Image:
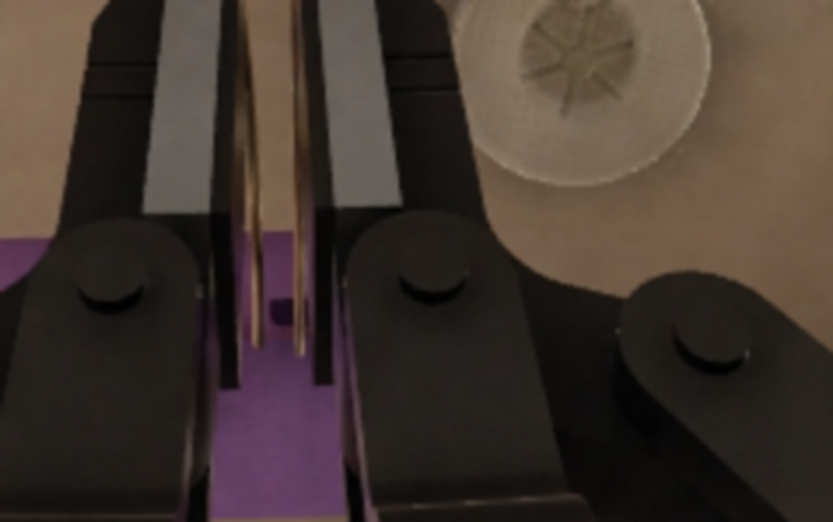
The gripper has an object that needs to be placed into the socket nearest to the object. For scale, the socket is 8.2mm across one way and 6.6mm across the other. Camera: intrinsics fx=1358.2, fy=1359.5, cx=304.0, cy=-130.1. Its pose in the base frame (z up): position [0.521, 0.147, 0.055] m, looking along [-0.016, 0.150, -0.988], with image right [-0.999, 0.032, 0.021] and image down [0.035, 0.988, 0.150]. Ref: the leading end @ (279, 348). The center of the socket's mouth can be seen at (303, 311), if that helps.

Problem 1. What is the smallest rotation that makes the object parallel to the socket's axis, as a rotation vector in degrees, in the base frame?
[-1, 0, -1]
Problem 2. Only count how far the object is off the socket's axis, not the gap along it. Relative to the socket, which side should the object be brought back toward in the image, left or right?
Right
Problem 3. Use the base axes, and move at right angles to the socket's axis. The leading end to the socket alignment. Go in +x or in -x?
-x
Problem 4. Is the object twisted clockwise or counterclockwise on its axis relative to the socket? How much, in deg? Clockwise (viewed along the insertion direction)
Hard to tell from this view: somewhere between 20 degrees clockwise and 9 degrees counterclockwise. A closer look or another angle would help.
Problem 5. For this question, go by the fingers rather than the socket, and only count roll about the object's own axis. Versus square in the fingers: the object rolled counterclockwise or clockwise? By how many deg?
Hard to tell from this view: probably between 25 degrees clockwise and 4 degrees counterclockwise. A closer look or another angle would help.
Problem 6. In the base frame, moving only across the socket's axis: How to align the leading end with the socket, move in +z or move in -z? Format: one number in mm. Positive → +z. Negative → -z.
-9.7
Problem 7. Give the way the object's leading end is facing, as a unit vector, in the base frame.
[-0.02, 1.00, 0.02]
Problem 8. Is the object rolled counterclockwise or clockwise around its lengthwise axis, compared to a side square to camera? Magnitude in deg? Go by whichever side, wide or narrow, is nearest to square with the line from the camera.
Can't tell exactly from this view: somewhere between 20 degrees clockwise and 9 degrees counterclockwise. A closer look or another angle would help.
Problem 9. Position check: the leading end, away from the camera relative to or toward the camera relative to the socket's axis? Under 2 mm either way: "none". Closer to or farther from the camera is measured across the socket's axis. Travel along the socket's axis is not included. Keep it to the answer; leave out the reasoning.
Toward
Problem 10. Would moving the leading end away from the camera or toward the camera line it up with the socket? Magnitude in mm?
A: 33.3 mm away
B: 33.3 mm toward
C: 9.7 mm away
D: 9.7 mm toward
C
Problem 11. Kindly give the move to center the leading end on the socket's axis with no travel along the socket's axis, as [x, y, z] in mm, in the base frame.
[-2.8, 0.0, -9.7]
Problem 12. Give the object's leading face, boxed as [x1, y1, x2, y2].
[253, 337, 305, 358]
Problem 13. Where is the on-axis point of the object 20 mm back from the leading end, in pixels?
(269, 166)
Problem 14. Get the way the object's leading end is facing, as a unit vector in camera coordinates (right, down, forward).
[0.05, 0.99, 0.13]
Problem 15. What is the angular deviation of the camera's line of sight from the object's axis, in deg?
63
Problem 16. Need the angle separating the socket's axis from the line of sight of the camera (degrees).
63
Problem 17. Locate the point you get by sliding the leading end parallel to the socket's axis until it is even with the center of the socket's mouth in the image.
(279, 356)
